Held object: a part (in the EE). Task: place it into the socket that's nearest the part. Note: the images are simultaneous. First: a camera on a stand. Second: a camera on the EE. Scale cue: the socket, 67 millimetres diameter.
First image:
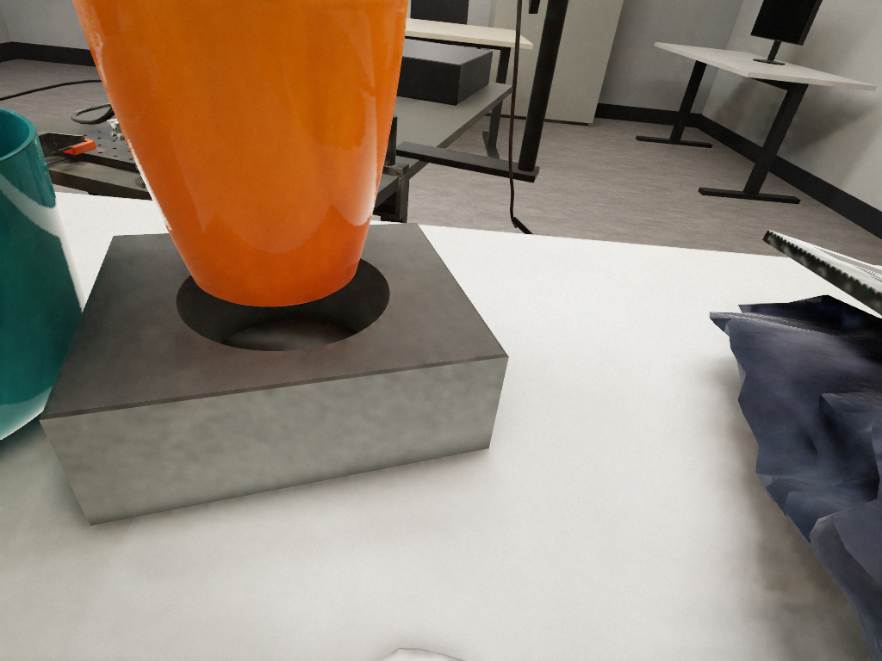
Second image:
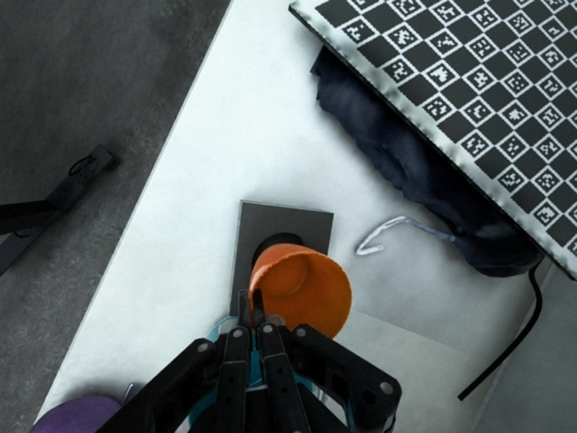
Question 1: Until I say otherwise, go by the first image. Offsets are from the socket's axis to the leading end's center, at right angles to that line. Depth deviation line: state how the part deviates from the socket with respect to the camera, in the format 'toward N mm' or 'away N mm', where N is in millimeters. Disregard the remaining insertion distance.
away 4.4 mm
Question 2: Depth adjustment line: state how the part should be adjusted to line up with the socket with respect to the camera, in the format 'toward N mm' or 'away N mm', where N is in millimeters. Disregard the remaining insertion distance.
toward 4.4 mm
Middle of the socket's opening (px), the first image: (288, 289)
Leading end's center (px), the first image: (277, 267)
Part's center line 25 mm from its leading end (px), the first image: (270, 193)
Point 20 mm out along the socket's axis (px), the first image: (283, 233)
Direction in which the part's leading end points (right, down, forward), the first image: [-0.09, 0.82, 0.56]
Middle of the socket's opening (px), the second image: (283, 263)
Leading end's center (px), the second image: (280, 267)
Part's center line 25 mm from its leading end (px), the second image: (286, 277)
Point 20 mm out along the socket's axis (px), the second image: (288, 270)
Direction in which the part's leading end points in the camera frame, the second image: [-0.24, -0.14, 0.96]
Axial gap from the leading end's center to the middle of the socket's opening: 6.1 mm
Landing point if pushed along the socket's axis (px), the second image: (279, 266)
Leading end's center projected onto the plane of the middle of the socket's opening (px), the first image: (279, 283)
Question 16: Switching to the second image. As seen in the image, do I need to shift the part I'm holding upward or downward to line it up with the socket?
upward
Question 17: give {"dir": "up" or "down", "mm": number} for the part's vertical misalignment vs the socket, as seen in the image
{"dir": "down", "mm": 1.8}
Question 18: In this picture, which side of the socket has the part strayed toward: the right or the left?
It has strayed toward the left.
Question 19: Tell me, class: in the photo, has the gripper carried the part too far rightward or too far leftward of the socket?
It has carried it too far leftward.
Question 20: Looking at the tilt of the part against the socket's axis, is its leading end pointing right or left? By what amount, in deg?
0.3° right
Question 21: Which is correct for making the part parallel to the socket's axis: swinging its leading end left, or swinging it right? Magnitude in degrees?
0.3° left
